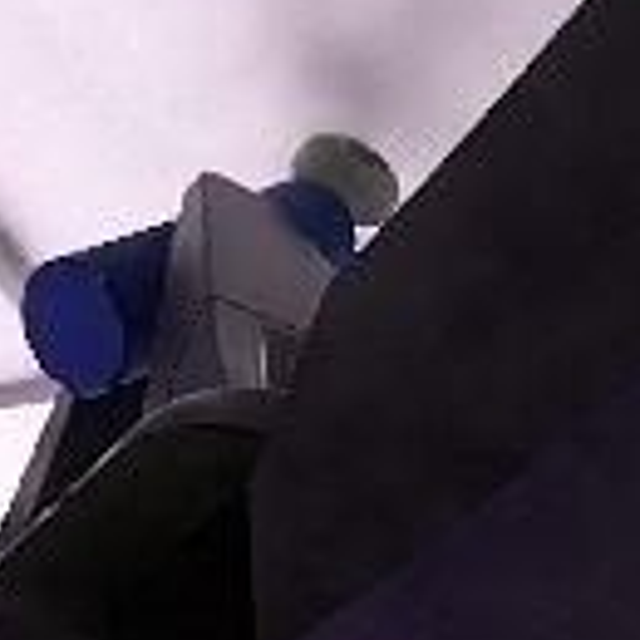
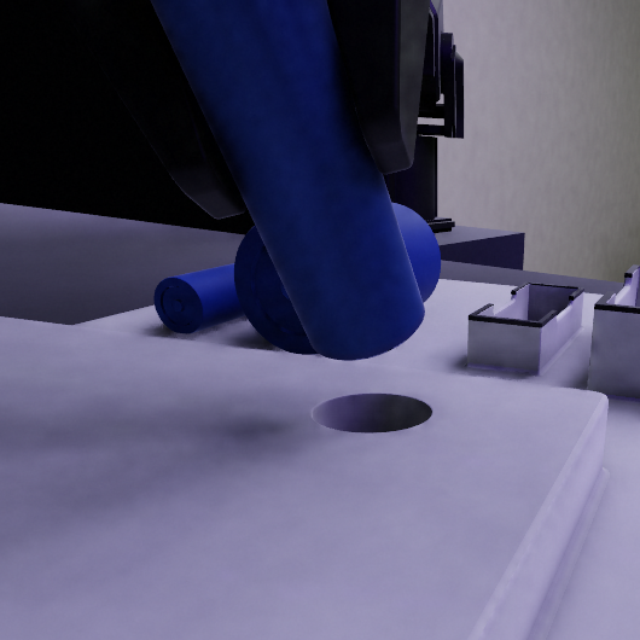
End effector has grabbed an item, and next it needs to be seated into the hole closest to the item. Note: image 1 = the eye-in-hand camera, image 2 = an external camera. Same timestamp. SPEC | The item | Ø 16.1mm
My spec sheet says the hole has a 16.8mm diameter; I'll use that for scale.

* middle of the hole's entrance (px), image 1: (344, 181)
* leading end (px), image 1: (308, 233)
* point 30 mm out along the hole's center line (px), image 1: (252, 318)
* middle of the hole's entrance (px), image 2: (372, 410)
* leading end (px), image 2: (368, 326)
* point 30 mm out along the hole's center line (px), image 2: (364, 188)
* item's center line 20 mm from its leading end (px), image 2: (314, 186)
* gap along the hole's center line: 12 mm
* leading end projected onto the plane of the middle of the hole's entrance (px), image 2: (371, 411)
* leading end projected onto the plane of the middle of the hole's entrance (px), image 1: (343, 180)
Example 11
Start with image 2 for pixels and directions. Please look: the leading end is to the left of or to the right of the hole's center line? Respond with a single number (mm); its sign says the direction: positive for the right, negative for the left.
0
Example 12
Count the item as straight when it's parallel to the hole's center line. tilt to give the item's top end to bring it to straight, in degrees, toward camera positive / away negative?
-20°
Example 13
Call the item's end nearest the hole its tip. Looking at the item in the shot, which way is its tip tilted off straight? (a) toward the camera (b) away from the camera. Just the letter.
b
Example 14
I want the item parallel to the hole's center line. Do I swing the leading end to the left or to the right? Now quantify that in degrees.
left, 16 deg
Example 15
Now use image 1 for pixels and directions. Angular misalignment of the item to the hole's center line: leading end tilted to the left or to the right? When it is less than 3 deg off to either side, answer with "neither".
right
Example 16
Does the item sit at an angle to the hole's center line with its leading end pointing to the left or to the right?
right
